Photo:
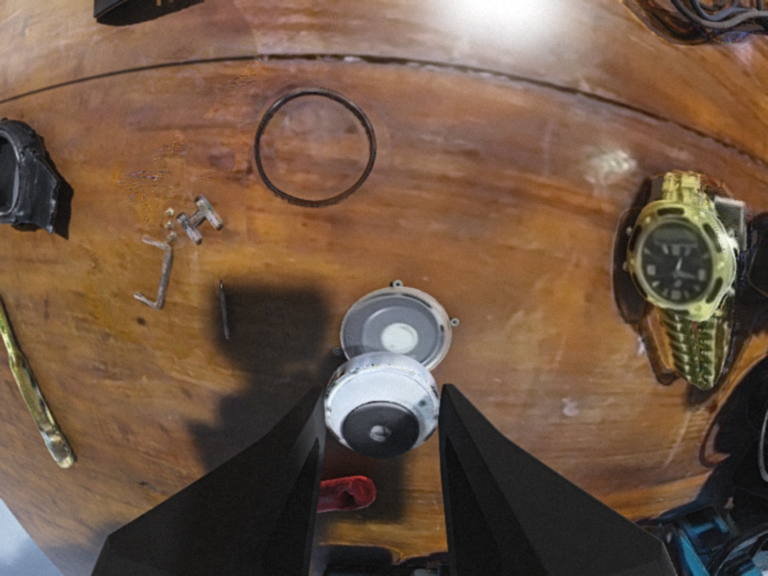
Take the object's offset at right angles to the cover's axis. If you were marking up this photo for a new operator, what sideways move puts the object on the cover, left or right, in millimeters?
Right, 5.4 mm
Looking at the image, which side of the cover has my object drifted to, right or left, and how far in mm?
Left, 5.4 mm
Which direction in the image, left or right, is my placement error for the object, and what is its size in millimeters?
Left, 5.4 mm
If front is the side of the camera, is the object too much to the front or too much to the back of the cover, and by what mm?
Too much to the back, 2.6 mm.
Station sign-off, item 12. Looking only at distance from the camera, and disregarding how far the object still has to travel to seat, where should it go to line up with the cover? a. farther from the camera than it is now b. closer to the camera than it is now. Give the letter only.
b
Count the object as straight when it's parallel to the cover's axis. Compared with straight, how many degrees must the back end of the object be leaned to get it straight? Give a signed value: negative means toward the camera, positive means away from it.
+2°
